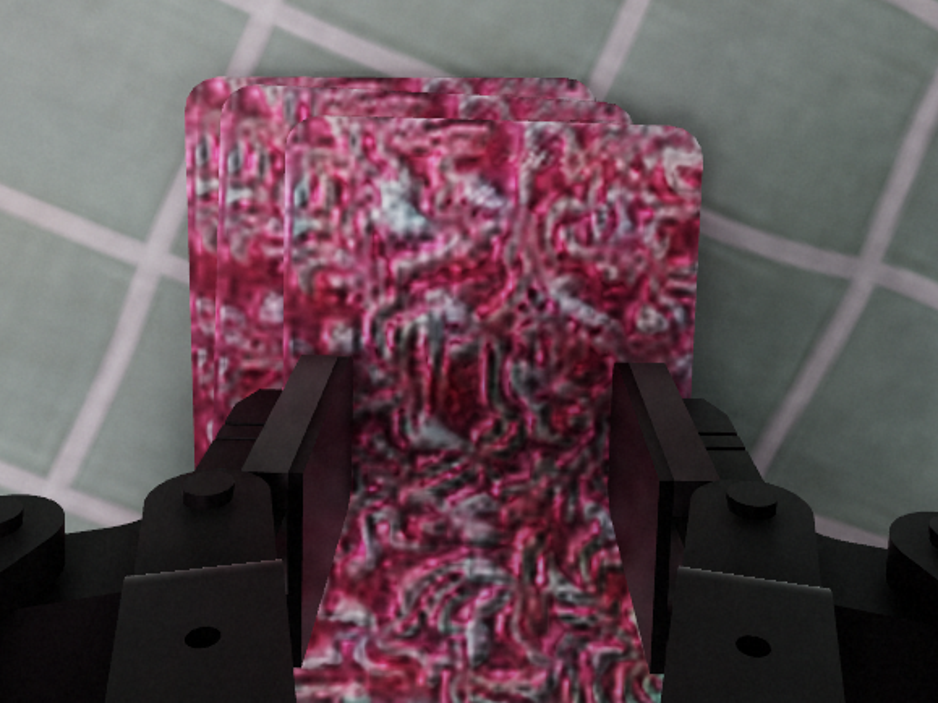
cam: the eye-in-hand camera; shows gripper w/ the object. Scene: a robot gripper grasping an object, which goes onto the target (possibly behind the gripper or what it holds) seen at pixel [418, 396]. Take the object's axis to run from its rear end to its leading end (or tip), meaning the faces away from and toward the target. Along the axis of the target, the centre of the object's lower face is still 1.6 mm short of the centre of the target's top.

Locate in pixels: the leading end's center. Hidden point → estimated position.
[411, 422]
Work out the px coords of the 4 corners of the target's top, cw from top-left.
[222, 80], [642, 103], [597, 685], [204, 675]
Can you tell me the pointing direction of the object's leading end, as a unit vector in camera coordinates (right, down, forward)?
[-0.05, -0.11, 0.99]
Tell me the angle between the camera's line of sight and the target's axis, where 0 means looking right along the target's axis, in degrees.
23
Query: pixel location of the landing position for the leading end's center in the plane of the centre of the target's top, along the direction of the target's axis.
[412, 418]
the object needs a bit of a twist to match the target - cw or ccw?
cw
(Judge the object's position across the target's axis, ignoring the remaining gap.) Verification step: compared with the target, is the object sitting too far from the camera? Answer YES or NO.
YES
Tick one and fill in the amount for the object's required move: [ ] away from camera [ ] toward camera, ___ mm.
Toward camera, 3.3 mm
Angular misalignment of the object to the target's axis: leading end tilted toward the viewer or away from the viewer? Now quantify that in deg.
1° away
